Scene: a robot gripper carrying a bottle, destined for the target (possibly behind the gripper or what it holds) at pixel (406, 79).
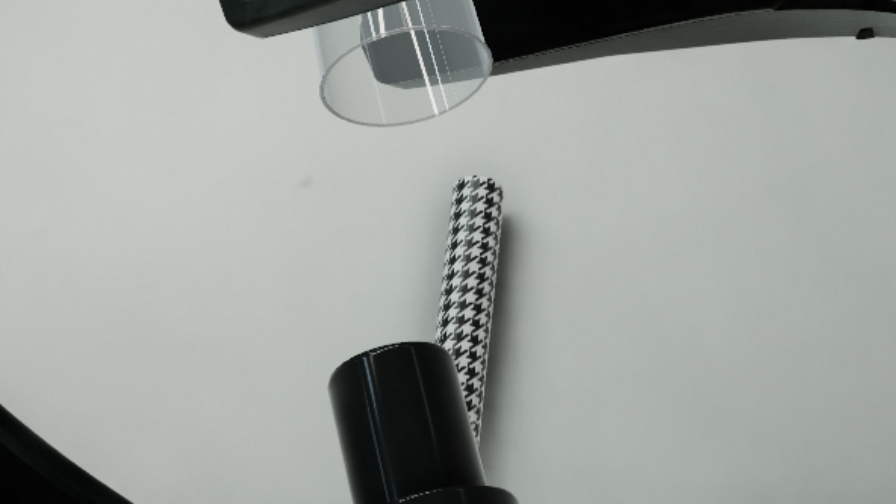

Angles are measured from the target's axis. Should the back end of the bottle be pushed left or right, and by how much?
Left, 2°
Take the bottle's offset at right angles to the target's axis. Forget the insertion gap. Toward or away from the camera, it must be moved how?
Toward the camera
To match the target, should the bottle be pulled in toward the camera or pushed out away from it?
Pulled in
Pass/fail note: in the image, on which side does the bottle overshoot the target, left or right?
Left
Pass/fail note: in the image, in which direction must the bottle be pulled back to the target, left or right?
Right
